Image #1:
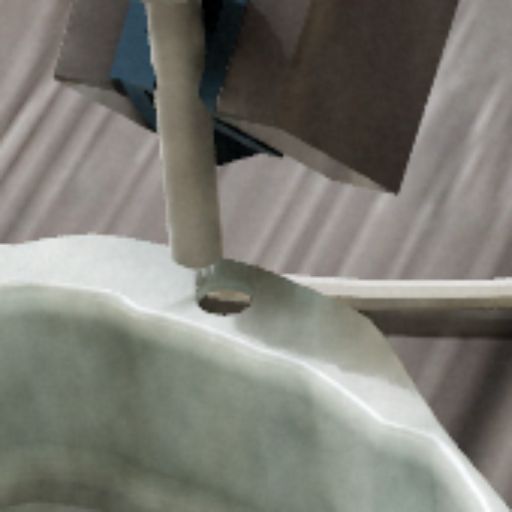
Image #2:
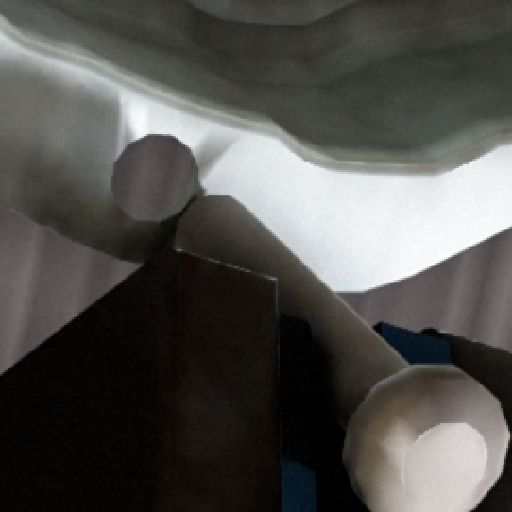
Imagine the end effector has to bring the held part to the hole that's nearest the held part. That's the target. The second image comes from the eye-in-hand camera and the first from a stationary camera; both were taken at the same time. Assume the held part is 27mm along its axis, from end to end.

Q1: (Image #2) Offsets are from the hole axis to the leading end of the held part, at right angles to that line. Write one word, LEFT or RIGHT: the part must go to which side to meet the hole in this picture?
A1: LEFT

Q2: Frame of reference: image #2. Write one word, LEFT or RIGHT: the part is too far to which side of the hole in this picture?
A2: RIGHT

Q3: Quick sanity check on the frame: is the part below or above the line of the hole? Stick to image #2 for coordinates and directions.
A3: Below

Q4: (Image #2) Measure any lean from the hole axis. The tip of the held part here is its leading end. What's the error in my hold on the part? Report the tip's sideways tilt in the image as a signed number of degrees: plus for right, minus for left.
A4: -2°

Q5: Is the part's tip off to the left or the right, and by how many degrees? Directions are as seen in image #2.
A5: The left, 2°

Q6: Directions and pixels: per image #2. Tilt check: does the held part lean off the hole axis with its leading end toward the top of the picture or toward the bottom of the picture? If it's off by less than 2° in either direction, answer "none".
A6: up

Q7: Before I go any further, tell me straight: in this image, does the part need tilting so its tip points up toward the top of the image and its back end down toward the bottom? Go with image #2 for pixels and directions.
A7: No
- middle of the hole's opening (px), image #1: [225, 296]
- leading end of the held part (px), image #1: [197, 260]
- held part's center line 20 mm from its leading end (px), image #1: [177, 37]
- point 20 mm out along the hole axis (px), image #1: [212, 91]
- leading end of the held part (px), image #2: [208, 226]
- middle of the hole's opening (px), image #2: [154, 178]
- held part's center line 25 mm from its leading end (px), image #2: [419, 440]
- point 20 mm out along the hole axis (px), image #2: [293, 289]
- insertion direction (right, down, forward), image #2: [-0.34, -0.23, 0.91]
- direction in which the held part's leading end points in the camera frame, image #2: [-0.37, -0.34, 0.86]
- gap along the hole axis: 1.7 mm
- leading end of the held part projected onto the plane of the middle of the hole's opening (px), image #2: [198, 218]
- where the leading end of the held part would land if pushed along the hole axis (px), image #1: [198, 276]

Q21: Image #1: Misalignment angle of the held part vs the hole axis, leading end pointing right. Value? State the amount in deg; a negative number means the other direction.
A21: 1

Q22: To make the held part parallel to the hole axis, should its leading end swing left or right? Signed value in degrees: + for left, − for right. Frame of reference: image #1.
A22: 1

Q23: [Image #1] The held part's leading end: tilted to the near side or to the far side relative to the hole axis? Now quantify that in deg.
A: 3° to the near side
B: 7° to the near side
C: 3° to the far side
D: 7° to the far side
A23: B

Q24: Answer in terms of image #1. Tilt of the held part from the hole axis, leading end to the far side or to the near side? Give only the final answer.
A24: near side
